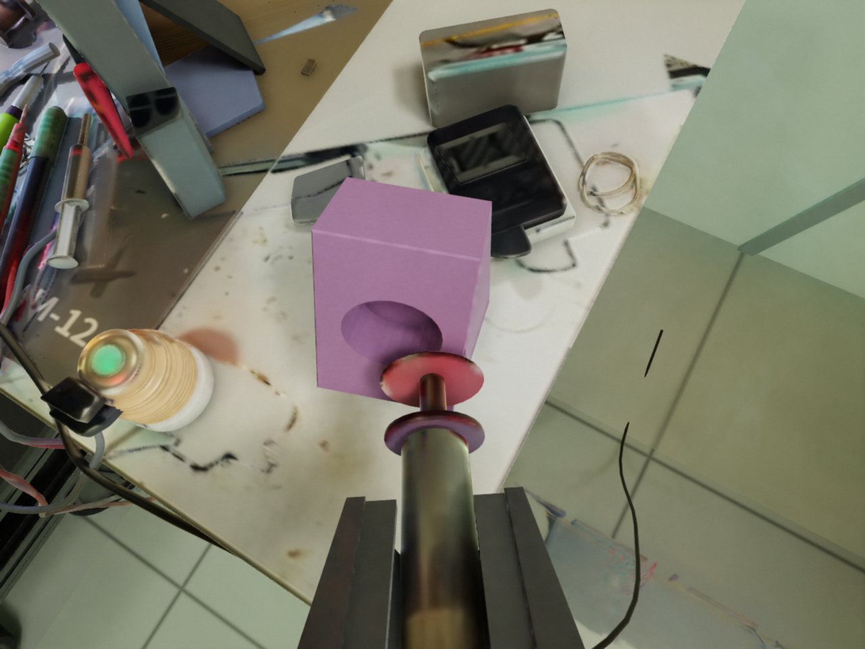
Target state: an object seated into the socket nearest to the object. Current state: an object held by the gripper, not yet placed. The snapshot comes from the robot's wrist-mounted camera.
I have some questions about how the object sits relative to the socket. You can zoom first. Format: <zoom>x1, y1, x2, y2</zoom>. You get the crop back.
<zoom>230, 149, 730, 649</zoom>
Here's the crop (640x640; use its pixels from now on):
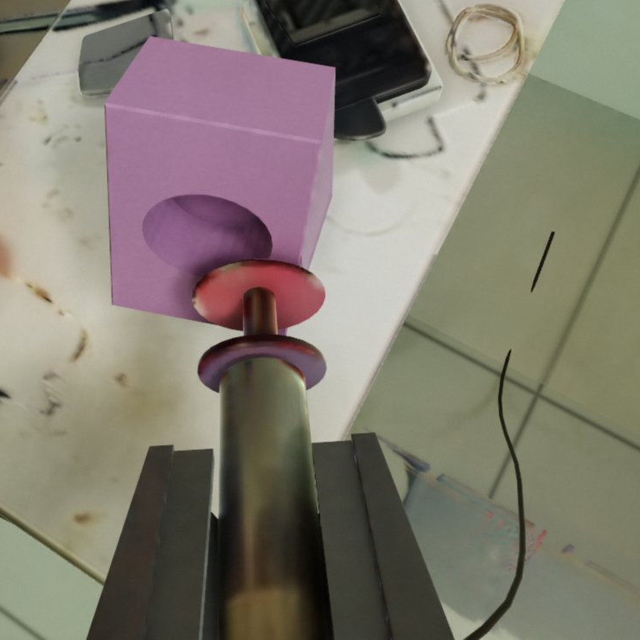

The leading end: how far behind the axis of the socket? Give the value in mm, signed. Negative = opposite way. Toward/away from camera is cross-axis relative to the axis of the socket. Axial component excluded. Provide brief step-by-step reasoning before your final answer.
Leading end at (258, 291), socket at (206, 238)
Gap along the axis ≈ 8.9 mm
Pushed straight in, it lands at (264, 268)
Its miss has a component of 12.9 px away from the viewer
Scale that way ≈ 2.82 px/mm
Offset = 12.9 / 2.82 = 4.6 mm
Answer: 4.6

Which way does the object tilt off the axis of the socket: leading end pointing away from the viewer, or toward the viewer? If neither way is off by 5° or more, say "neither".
neither

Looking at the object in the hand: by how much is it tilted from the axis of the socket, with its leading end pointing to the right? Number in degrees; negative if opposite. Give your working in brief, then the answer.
Leading end at (258, 291)
50 mm back along its center line: (266, 470)
If it were straight, that would be at (218, 458)
The difference has a component of 49.8 px to the right
At about 4.88 px/mm, that's 49.8 / 4.88 = 10.2 mm
Its tail end leans asin(10.2 / 50) = 12° that way, so its leading end points to the left
Answer: -12

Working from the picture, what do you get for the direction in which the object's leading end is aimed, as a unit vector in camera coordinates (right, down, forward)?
[-0.03, -0.67, 0.74]
